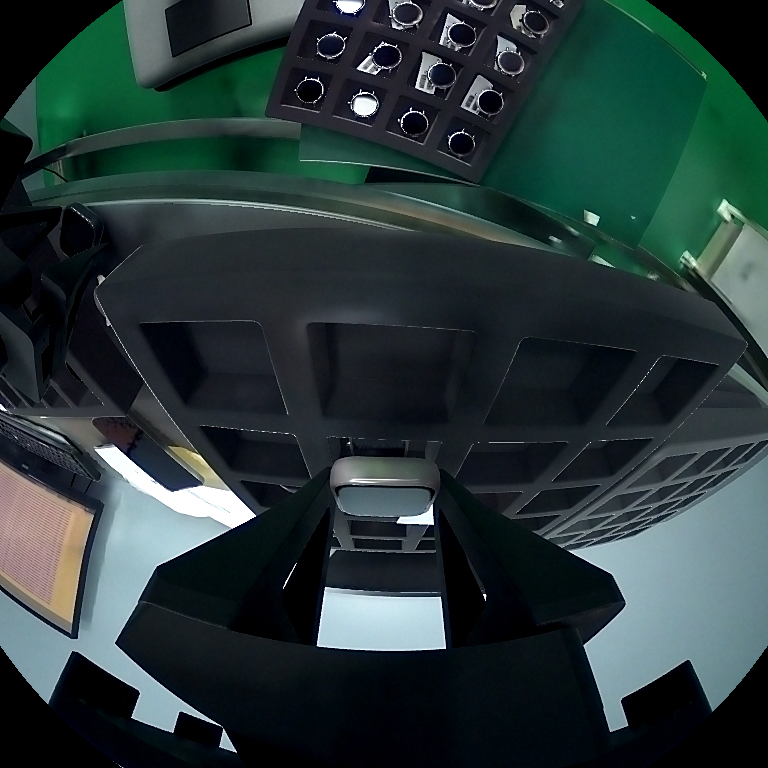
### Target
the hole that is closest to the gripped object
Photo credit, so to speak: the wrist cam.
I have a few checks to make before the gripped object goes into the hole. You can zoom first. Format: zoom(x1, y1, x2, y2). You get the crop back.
zoom(220, 240, 550, 570)
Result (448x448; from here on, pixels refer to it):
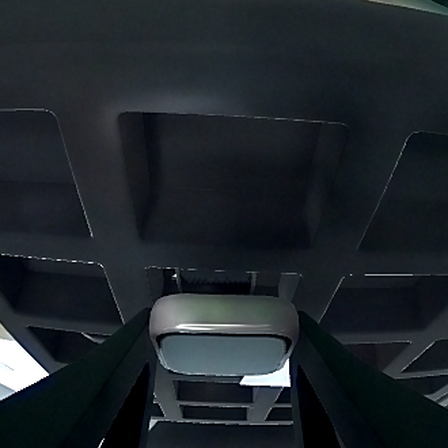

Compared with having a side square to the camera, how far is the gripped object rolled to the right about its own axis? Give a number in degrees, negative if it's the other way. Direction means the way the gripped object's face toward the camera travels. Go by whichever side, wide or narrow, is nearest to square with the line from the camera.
0

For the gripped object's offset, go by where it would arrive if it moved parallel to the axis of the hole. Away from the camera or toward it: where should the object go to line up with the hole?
Toward it

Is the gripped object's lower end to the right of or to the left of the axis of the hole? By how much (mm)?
0.5 mm left

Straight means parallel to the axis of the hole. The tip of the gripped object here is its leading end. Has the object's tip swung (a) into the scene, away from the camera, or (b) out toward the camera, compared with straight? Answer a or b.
b

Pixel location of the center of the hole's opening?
(229, 194)

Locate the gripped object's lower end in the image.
(223, 319)

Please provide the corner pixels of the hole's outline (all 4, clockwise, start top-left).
(114, 112), (354, 125), (311, 252), (138, 244)

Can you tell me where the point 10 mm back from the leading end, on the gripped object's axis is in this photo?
(223, 353)

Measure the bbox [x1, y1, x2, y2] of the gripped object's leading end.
[156, 287, 294, 342]

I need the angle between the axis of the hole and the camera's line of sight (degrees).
49

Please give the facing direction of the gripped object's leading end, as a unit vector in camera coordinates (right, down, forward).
[0.02, -0.79, 0.61]

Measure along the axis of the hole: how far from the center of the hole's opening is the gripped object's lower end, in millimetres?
33.4 mm

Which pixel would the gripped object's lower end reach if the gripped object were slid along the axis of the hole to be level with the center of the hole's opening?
(227, 224)

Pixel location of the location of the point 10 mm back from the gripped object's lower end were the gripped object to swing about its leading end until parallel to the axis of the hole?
(222, 353)
